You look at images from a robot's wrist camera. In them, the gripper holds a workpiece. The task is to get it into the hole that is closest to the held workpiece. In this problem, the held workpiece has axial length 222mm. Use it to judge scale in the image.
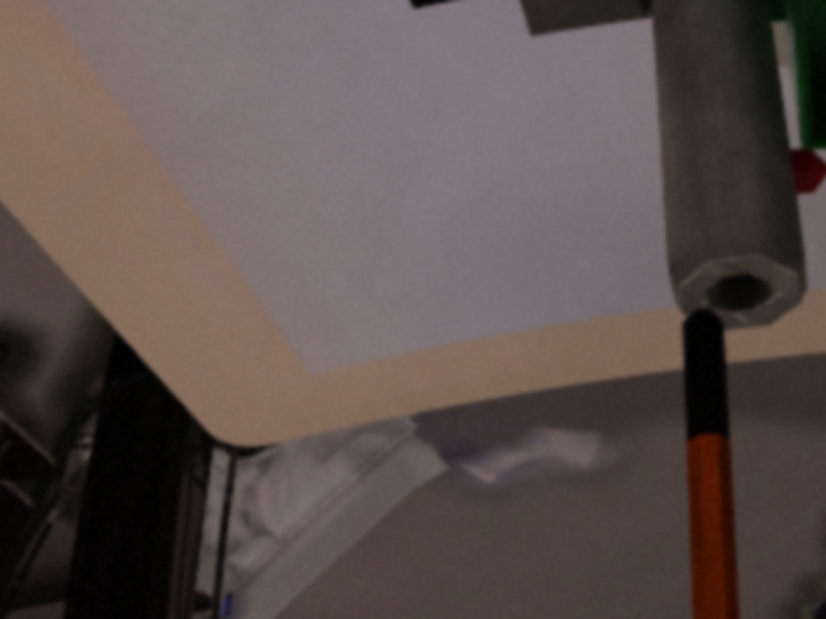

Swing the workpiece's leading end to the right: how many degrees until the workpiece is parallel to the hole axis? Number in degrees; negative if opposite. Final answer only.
-1

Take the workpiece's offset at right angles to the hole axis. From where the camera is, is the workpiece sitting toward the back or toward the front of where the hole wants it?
front

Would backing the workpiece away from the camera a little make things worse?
No

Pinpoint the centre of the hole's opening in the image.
(740,294)

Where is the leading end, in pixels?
(702,314)

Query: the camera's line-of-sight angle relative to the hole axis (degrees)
51°

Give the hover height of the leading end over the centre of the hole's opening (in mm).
7.0 mm

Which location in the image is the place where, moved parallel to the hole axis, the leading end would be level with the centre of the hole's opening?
(700,284)
